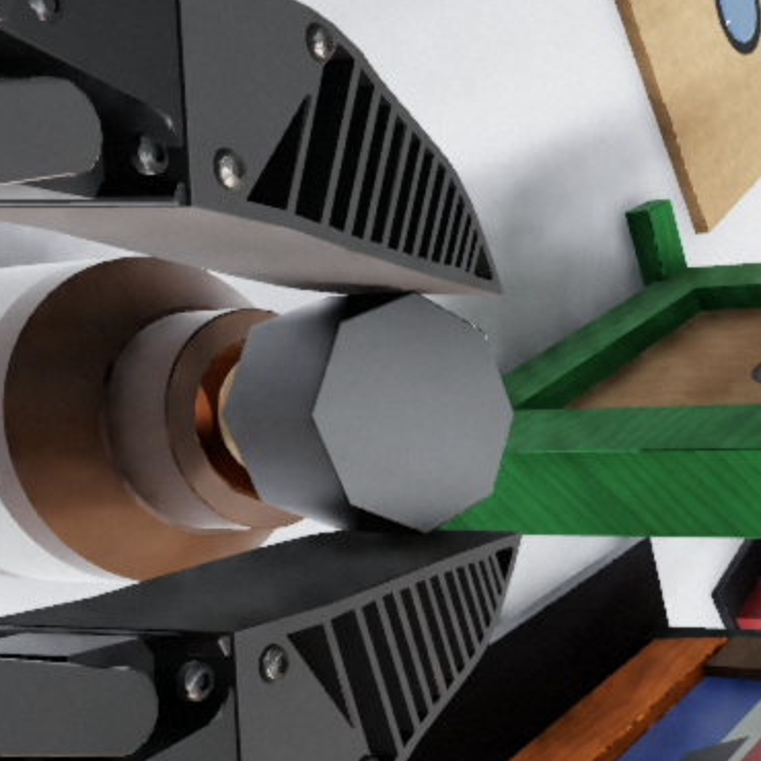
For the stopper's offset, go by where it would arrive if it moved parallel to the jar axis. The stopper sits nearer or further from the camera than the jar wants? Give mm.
Nearer, 10.1 mm.
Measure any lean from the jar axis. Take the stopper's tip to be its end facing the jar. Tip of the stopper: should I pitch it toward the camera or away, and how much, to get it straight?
Toward, 8°
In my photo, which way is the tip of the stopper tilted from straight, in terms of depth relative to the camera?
Away from the camera
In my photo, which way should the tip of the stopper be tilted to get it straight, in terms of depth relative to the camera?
Toward the camera
